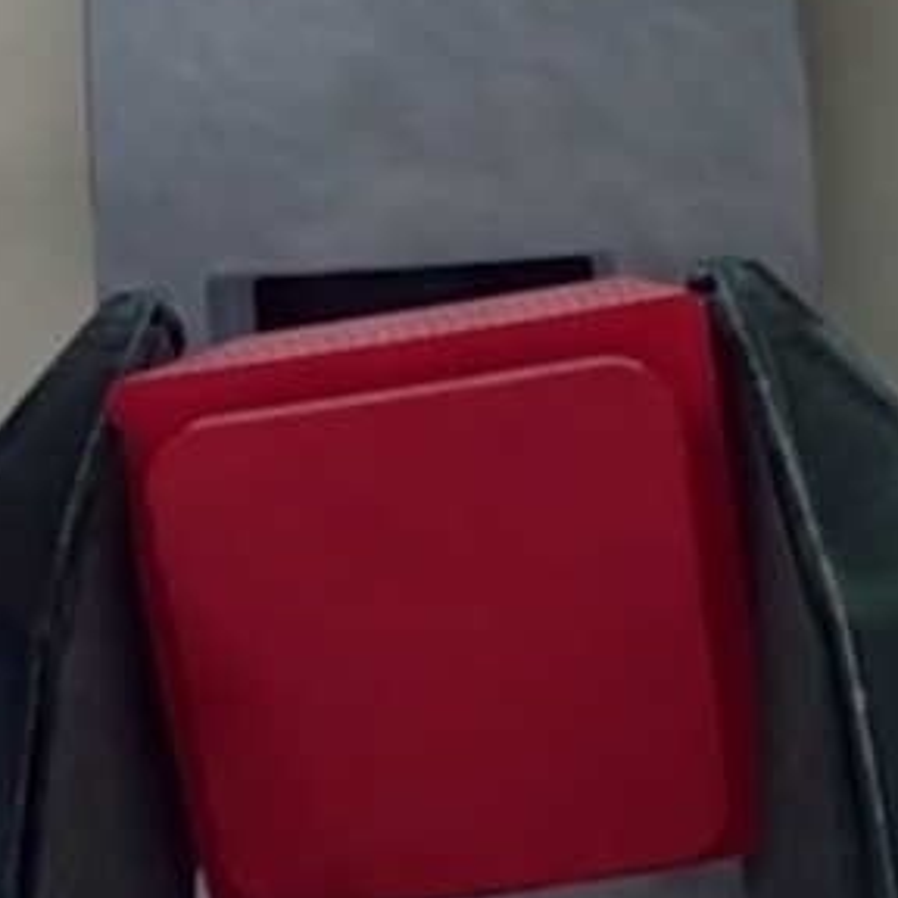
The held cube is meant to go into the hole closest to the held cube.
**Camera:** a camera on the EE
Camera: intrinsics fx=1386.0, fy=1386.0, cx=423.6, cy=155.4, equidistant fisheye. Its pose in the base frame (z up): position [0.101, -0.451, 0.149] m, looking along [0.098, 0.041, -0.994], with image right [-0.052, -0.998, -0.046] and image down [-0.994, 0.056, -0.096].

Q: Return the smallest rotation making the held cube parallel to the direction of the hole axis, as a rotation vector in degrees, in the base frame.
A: [1, 2, 0]
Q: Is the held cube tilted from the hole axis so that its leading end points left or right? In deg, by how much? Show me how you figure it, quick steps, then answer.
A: Leading end at (466, 503)
30 mm back along its center line: (452, 597)
If it were straight, that would be at (458, 582)
The difference has a component of 5.5 px left
At about 17.22 px/mm, that's 5.5 / 17.22 = 0.3 mm
Its rear end leans asin(0.3 / 30) = 1° that way, so its leading end points right
So: Right, 1°
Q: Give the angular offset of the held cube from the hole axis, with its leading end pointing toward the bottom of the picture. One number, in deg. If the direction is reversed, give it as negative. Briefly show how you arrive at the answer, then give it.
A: Leading end at (466, 503)
30 mm back along its center line: (452, 597)
If it were straight, that would be at (458, 582)
The difference has a component of 15.3 px toward the bottom of the picture
At about 16.55 px/mm, that's 15.3 / 16.55 = 0.9 mm
Its rear end leans asin(0.9 / 30) = 2° that way, so its leading end points toward the top of the picture
So: -2
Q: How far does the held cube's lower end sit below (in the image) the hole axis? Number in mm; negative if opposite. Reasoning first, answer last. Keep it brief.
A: Leading end at (466, 503), hole at (421, 466)
Gap along the axis ≈ 2.5 mm
Pushed straight in, it lands at (466, 499)
Its miss has a component of 32.4 px toward the bottom of the picture
Scale that way ≈ 12.1 px/mm
Offset = 32.4 / 12.1 = 2.7 mm
So: 2.7
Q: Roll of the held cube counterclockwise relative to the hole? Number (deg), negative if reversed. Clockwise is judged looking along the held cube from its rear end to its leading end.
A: 5
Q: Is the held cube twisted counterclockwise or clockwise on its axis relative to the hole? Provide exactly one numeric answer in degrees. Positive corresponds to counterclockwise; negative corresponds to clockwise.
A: 5
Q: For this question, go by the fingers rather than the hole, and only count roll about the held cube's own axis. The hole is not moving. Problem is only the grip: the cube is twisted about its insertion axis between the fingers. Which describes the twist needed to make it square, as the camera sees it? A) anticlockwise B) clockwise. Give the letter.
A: B
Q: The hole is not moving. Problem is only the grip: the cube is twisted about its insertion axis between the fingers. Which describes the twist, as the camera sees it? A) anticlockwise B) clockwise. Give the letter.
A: A
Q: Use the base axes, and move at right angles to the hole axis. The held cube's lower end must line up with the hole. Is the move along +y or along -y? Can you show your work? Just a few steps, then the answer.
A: Move right ≈ -3.7 mm, along [-0.05, -1.00, 0.00]
Move toward the bottom of the picture ≈ -2.7 mm, along [-1.00, 0.05, 0.00]
y: -3.7 × -1.0 + -2.7 × 0.05 = 3.6 mm
So: +y
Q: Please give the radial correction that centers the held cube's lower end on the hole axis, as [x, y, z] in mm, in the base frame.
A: [2.9, 3.5, 0.0]
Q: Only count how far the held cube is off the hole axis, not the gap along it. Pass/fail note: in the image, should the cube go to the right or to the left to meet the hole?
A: To the left
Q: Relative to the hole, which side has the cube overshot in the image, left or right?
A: Right
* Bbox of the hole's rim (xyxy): [204, 246, 638, 671]
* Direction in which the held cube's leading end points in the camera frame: [0.06, 0.07, 1.00]
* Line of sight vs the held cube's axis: 11°
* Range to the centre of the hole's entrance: 11.3 cm
